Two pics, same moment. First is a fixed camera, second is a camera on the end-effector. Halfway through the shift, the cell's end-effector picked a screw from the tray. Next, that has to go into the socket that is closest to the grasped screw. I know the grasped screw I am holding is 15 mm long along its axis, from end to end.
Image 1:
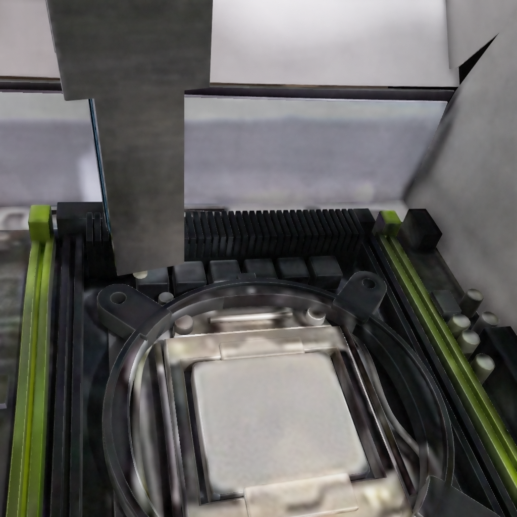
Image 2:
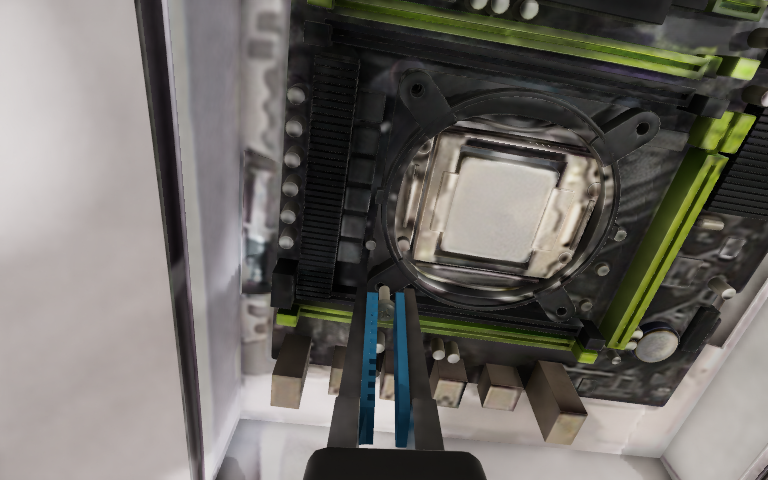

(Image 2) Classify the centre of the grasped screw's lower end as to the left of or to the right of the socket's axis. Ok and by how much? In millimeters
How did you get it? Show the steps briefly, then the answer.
Leading end at (384, 289), socket at (380, 287)
Gap along the axis ≈ 10.0 mm
Pushed straight in, it lands at (384, 275)
Its miss has a component of 3.8 px right
Scale that way ≈ 2.42 px/mm
Offset = 3.8 / 2.42 = 1.6 mm
=> 1.6 mm right
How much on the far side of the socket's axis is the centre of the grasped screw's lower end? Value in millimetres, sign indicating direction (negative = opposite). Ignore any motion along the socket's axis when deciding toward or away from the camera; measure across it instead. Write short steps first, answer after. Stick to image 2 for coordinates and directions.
Image 2: leading end at (384, 289), socket at (380, 287)
Image 1: leading end at (140, 274), socket at (118, 297)
Let g be the gap along the axis, d the offset away from image 2's camera, and s the offset to the right in image 2
s ≈ 1.6 mm
In image 2 it looks 0.7 mm out along the axis: 0.56 g + 0.83 d - 0.01 s = 0.7
In image 1 it looks 6.3 mm out along the axis: 0.67 g - 0.13 d - 0.73 s = 6.3
Solving: g = 10.0 mm, d = -5.9 mm
=> -5.9
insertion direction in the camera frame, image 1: [-0.16, 0.72, 0.68]
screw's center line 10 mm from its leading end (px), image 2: (384, 304)
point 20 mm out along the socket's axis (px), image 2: (379, 317)
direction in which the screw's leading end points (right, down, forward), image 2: [-0.01, -0.46, 0.89]
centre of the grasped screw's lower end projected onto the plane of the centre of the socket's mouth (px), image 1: (139, 298)
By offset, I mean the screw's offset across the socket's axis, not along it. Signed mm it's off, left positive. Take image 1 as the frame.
-6.0 mm
